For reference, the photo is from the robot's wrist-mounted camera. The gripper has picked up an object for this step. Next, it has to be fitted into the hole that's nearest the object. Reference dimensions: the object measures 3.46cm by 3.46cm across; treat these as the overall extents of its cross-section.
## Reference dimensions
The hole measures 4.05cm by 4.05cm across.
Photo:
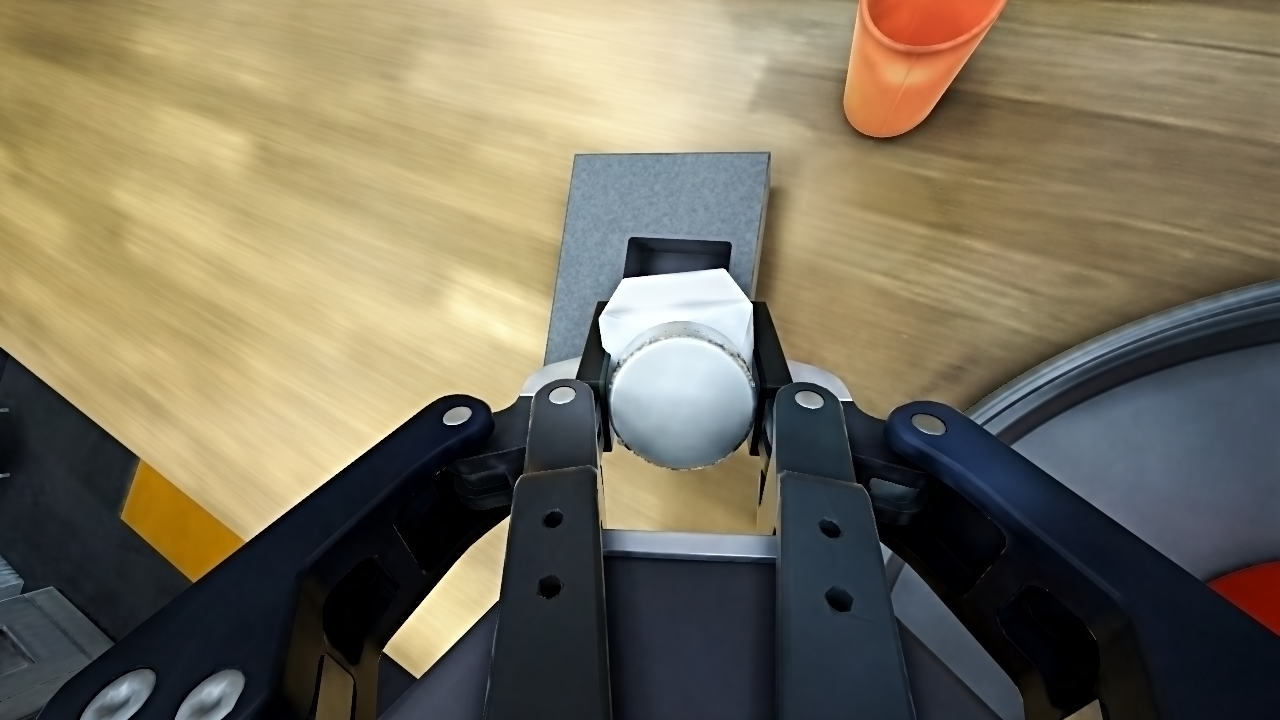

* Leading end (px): [677, 323]
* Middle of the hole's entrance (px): [671, 291]
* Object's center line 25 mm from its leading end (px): [678, 346]
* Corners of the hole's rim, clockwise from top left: [628, 236], [732, 241], [717, 350], [614, 338]
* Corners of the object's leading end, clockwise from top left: [621, 278], [726, 267], [730, 366], [633, 374]
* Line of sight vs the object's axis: 16 degrees
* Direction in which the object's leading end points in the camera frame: [0.07, -0.35, 0.93]
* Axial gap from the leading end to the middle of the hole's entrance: 14.3 mm
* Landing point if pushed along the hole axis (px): [685, 328]
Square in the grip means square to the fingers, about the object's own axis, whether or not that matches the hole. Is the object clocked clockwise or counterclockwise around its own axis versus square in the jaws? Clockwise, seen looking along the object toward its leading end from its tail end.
Counterclockwise
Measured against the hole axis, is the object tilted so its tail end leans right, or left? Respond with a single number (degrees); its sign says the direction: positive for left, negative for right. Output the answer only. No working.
-11
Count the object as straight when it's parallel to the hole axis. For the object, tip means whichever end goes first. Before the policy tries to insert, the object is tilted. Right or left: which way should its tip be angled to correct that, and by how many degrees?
Right, 11 degrees
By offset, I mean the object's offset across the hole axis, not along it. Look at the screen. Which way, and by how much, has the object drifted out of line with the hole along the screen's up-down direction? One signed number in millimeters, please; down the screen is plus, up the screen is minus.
+14.5 mm
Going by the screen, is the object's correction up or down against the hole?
The correction is up on the screen.
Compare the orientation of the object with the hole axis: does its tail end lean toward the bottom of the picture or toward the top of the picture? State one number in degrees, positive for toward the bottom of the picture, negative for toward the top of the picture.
+24
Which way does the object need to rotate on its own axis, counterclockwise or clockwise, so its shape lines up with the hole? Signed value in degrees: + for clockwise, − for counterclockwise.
+11
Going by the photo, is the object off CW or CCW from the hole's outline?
It's off 11° CCW.
